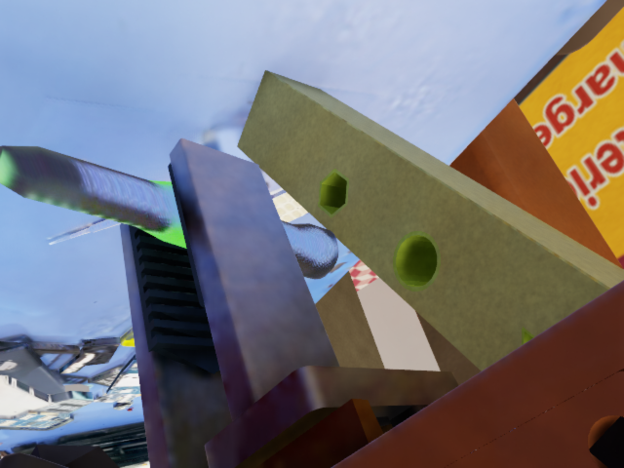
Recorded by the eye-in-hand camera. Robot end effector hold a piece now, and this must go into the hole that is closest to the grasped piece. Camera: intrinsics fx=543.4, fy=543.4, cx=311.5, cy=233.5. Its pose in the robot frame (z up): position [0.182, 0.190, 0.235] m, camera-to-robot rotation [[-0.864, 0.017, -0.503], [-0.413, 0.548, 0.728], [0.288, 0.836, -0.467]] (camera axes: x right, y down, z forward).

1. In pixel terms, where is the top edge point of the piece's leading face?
(330, 234)
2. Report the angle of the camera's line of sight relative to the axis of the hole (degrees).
39 degrees
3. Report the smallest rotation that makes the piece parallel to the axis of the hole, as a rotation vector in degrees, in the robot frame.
[-1, -6, 5]
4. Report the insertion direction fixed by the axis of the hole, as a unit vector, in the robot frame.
[-0.98, 0.20, 0.00]
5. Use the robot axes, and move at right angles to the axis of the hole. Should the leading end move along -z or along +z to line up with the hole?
+z
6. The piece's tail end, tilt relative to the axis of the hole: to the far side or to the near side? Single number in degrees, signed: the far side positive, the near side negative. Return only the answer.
0
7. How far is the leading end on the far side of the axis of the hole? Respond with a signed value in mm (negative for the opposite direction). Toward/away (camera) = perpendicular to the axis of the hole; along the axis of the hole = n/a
6.7
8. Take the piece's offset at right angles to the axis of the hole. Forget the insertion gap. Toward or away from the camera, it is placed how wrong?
Too far away from the camera
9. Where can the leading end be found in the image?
(326, 255)
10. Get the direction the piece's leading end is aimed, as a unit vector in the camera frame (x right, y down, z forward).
[0.74, 0.23, 0.63]
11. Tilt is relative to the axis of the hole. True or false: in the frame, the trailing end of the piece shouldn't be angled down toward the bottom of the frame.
False
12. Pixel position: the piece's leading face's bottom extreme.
(322, 277)
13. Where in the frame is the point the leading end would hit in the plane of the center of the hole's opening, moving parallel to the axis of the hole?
(400, 262)
